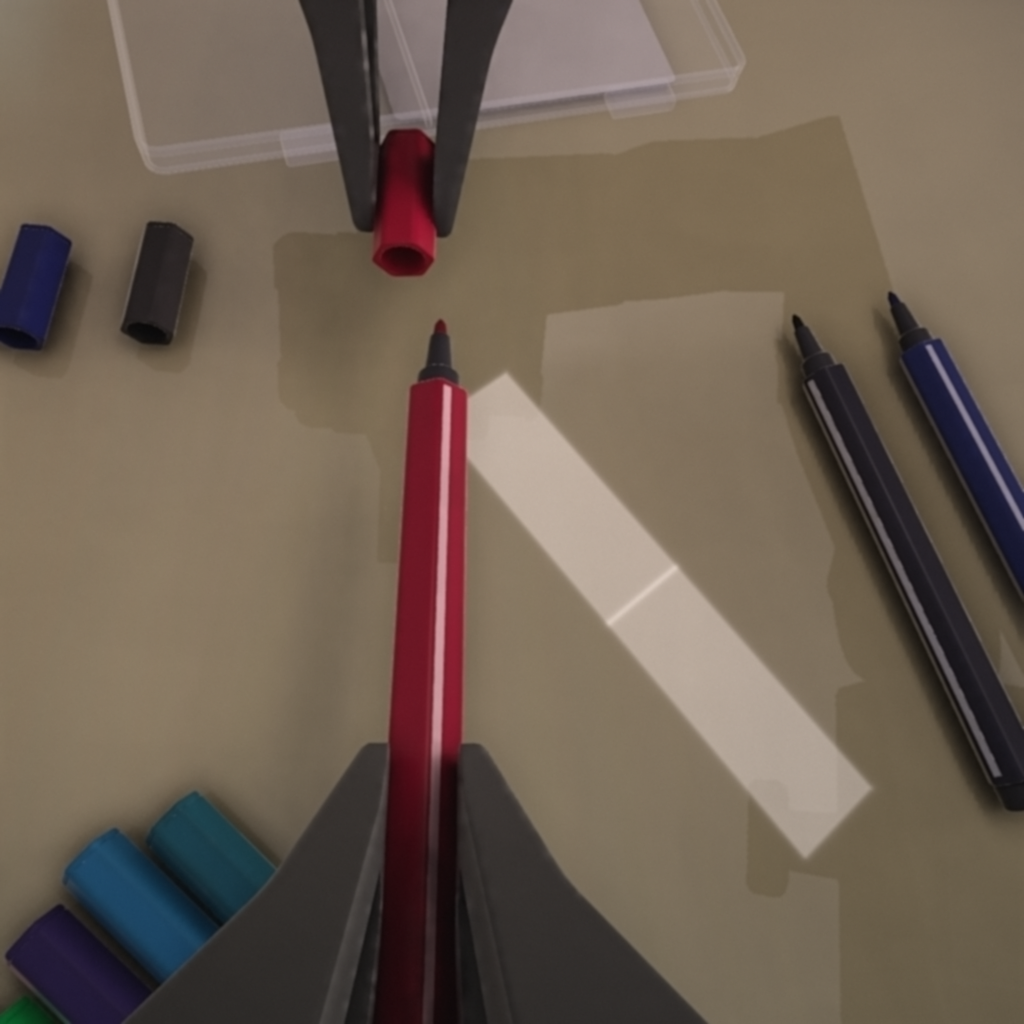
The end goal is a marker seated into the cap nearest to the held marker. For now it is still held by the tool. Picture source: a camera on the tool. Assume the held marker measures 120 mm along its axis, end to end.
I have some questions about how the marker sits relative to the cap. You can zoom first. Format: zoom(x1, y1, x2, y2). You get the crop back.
zoom(220, 200, 530, 510)
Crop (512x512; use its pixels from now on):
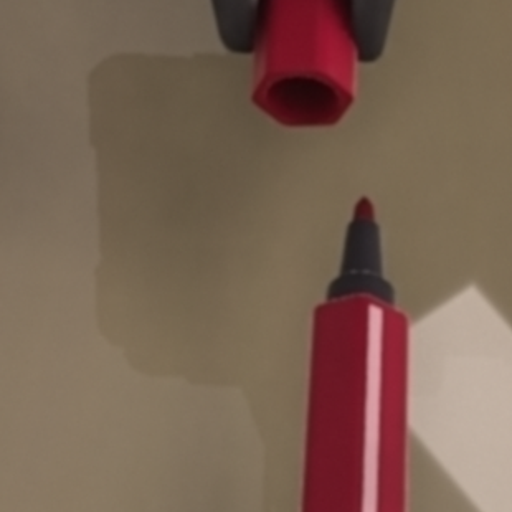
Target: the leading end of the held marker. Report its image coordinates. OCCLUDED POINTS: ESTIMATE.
(364, 196)
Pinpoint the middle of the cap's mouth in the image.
(302, 100)
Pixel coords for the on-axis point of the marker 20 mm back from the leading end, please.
(359, 344)
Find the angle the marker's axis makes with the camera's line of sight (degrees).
47
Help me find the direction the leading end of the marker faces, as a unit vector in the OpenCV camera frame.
[-0.02, -0.87, 0.49]
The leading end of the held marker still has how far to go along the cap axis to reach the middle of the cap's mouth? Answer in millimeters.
11.6 mm
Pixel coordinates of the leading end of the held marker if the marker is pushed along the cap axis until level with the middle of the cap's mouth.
(367, 106)
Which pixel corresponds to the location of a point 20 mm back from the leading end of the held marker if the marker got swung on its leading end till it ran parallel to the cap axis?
(359, 362)
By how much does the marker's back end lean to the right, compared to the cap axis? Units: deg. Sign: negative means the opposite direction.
-1
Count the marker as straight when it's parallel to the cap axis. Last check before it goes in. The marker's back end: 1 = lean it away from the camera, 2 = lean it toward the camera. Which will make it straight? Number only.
1
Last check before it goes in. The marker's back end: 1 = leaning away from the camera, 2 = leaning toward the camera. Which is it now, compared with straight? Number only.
2
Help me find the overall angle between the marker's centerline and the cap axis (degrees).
10
